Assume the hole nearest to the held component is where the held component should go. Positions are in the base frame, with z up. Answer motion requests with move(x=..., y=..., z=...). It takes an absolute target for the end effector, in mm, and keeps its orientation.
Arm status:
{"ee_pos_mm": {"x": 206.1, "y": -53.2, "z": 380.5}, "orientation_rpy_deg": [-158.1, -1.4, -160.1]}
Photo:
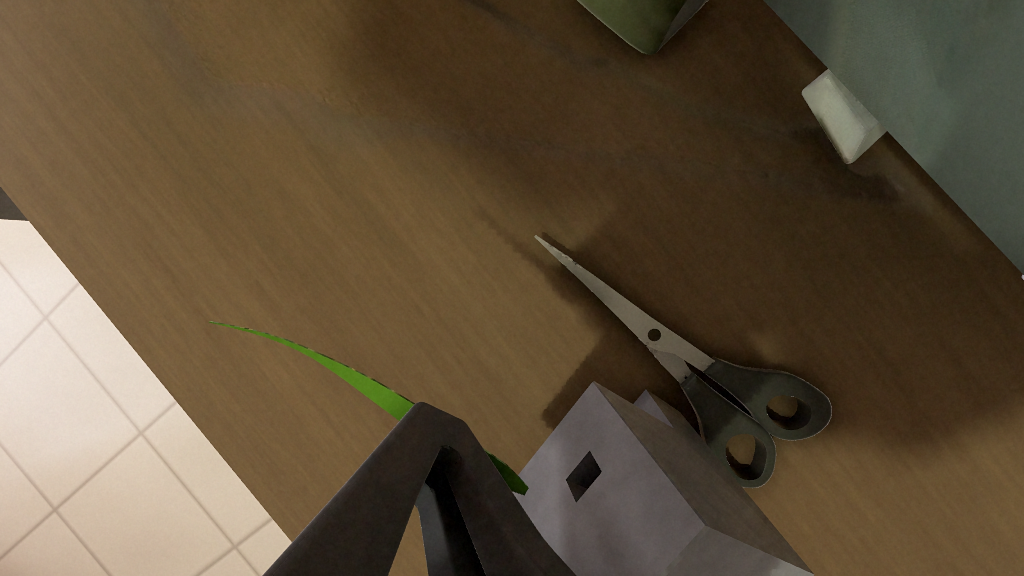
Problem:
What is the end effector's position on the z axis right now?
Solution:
380.5
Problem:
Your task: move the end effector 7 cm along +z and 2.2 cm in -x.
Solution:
move(x=184.1, y=-53.2, z=450.5)
